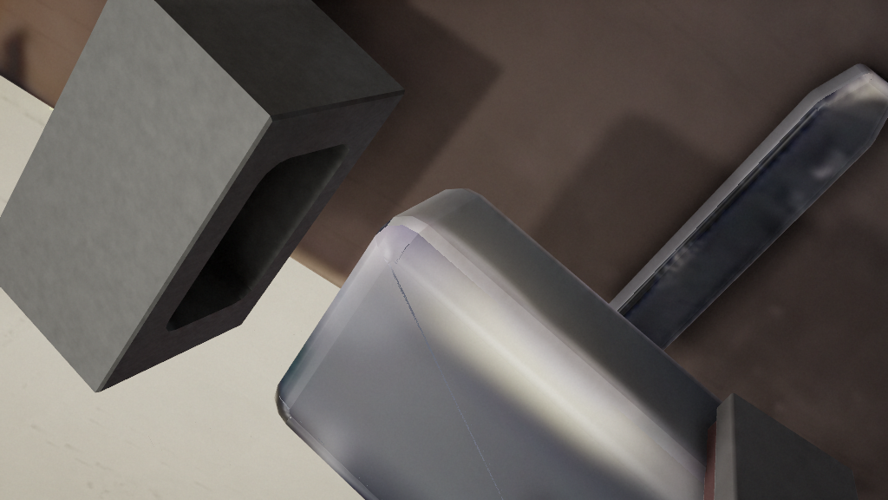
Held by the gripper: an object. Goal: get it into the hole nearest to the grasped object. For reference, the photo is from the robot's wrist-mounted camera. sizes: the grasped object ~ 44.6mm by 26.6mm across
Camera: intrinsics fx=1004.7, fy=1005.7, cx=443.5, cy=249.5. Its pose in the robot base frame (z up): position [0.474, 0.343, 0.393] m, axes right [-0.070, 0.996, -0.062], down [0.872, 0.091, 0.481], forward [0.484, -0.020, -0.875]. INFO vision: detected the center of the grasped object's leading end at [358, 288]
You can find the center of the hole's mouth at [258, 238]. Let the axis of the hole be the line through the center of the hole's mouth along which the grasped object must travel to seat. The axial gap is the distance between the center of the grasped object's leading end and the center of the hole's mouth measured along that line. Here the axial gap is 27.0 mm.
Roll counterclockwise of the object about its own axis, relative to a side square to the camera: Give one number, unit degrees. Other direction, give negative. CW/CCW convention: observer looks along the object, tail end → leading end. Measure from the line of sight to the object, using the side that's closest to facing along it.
36
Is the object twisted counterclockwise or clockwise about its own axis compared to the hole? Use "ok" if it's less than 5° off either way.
ok
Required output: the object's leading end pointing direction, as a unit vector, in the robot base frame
[-0.43, -0.80, -0.42]
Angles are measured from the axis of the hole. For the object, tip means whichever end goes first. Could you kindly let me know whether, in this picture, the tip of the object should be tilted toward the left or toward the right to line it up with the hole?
The tip should be tilted toward the right.
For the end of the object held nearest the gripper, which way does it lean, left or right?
right
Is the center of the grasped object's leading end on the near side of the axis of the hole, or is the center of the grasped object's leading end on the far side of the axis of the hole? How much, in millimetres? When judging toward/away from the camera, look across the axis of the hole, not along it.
29 mm to the near side
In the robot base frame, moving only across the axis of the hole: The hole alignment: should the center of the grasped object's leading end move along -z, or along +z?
-z
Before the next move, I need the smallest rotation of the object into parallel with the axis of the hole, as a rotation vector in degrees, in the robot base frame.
[2, 0, -3]
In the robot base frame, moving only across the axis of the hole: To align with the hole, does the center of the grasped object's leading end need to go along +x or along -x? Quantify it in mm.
23 mm +x
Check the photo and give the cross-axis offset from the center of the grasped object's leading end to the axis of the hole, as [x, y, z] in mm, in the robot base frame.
[22.5, -2.6, -19.2]
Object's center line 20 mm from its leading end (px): [450, 372]
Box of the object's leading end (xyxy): [262, 178, 454, 398]
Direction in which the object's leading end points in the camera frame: [-0.74, -0.65, 0.17]
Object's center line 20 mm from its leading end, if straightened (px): [445, 378]
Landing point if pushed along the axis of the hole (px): [245, 174]
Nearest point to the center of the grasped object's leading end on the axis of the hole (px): [354, 337]
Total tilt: 3°
